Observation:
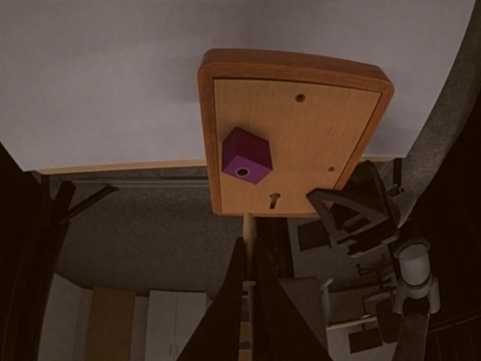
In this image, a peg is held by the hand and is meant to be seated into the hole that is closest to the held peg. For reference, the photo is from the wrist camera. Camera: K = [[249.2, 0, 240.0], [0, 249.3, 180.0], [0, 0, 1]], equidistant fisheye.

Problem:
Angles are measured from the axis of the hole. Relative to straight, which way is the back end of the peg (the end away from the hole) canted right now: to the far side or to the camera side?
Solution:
Camera side

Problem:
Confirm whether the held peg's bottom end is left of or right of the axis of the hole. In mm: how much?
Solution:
Right, 2.1 mm

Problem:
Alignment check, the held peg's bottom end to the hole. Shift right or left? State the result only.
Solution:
Left

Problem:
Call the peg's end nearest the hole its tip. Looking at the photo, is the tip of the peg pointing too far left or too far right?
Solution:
It's pointing too far right.

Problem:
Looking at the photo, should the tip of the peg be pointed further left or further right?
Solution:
It should be pointed further left.

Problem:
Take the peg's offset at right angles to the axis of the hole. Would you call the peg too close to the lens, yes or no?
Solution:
No

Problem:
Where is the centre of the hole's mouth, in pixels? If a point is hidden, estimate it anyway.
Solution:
[242, 172]

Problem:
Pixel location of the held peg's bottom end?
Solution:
[248, 215]

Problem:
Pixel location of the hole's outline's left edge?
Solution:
[236, 172]

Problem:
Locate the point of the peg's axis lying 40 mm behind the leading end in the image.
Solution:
[248, 282]

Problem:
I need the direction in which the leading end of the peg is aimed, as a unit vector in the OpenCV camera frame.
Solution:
[0.02, -0.74, 0.67]

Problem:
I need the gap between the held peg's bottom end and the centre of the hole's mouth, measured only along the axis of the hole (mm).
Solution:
26.8 mm

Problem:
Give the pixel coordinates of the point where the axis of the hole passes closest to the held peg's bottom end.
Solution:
[244, 209]

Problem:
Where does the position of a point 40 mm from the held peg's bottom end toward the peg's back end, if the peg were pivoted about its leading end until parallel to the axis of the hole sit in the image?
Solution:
[252, 283]
